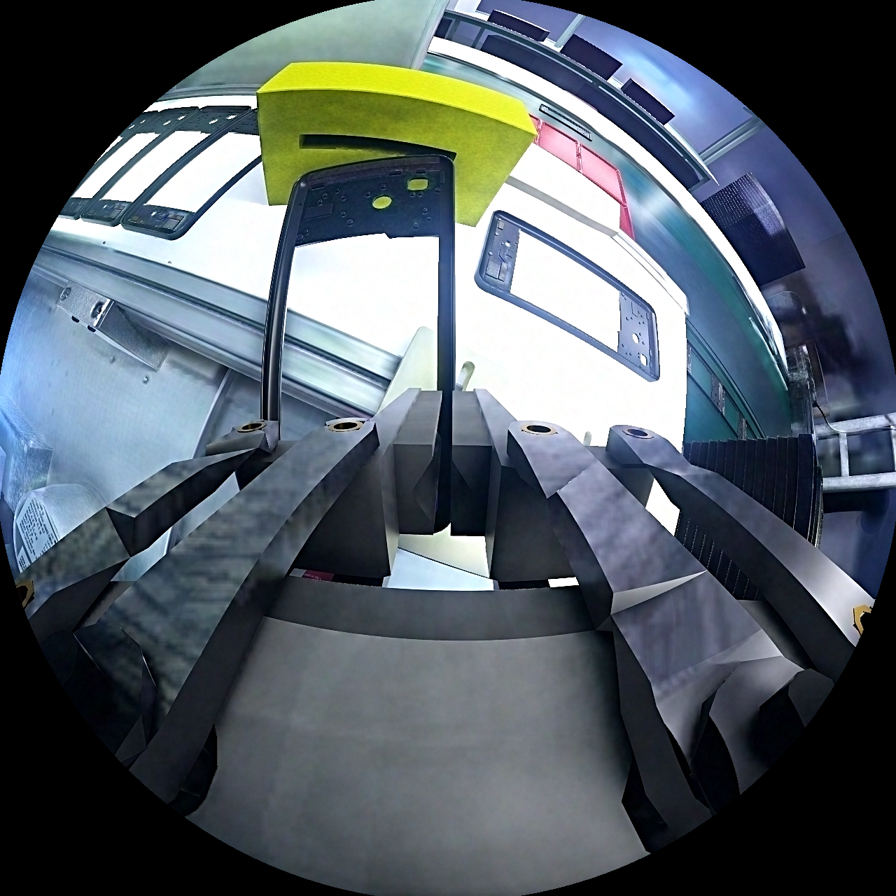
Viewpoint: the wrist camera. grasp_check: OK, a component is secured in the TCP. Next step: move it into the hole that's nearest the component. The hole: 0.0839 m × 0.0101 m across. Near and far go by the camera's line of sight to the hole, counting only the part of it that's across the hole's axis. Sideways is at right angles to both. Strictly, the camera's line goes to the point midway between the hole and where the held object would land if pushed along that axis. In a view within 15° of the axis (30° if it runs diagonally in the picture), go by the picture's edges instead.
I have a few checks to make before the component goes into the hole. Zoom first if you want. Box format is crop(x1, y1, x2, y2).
crop(100, 60, 570, 530)
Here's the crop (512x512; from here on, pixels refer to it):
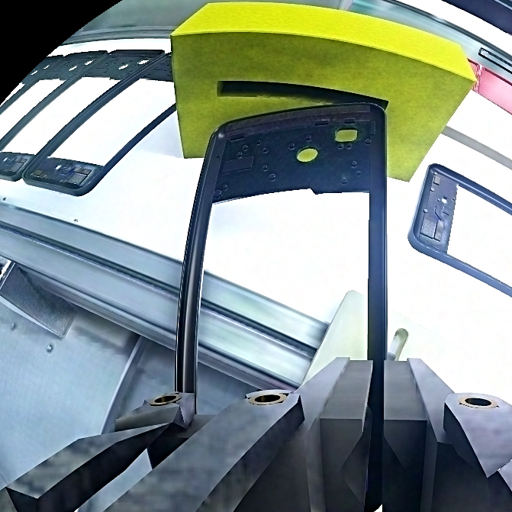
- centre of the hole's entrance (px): (302, 93)
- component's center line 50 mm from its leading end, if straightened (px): (279, 180)
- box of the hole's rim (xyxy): [217, 80, 389, 115]
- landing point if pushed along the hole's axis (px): (301, 95)
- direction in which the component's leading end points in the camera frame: [0.00, -1.00, -0.08]
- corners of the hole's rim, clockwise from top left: (217, 80), (389, 101), (382, 115), (217, 96)
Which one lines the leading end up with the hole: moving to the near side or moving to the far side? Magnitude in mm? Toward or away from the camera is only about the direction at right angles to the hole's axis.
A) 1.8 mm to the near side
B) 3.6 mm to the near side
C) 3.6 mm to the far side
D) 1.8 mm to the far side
A
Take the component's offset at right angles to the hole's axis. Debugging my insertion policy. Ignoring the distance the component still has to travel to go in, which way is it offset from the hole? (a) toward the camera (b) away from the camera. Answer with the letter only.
b
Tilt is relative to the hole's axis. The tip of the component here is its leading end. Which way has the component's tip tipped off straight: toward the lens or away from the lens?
Toward the lens, by 10°.
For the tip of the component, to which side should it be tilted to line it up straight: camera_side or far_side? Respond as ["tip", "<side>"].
["tip", "far_side"]
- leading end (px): (296, 112)
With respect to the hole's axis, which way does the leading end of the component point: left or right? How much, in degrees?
left, 3°
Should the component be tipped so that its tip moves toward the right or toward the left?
Its tip should move toward the right.
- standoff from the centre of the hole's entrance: 16.7 mm
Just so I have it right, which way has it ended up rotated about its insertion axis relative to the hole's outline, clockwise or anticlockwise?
Anticlockwise
